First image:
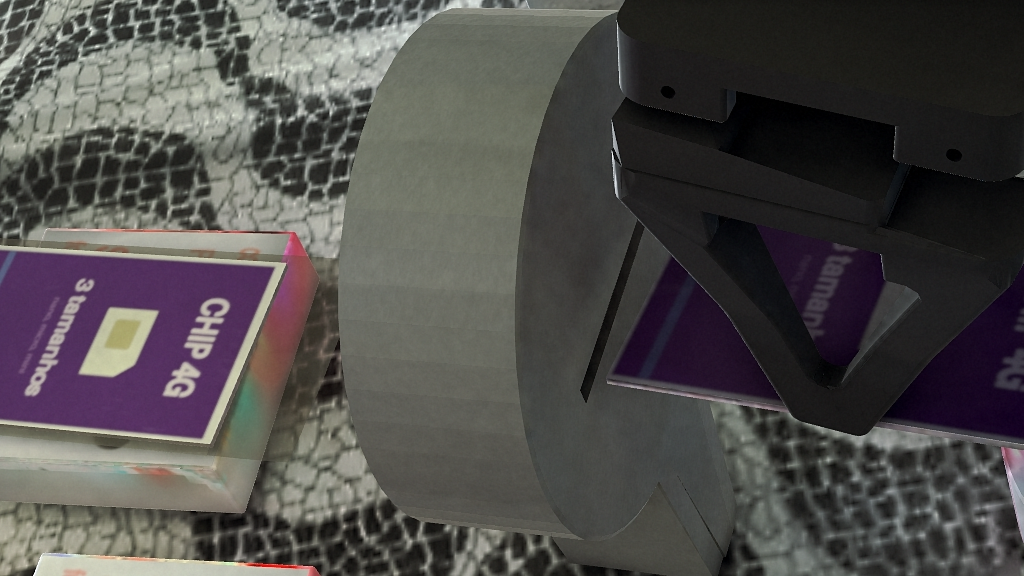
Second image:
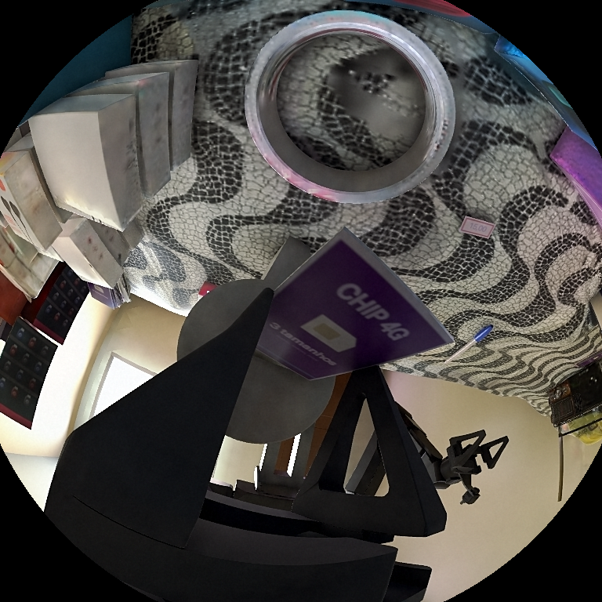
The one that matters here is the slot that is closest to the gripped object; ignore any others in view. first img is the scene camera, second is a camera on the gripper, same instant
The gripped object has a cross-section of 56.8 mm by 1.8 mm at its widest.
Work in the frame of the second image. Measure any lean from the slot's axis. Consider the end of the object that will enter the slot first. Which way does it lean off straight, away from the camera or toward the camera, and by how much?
Toward the camera, 4°
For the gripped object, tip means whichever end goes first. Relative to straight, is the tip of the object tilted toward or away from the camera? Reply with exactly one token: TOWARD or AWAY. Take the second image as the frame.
TOWARD
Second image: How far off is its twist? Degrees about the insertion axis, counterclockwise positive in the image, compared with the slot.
-10
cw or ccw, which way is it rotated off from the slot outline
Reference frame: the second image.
cw
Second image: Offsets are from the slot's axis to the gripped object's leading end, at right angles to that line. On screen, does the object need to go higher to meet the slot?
Yes
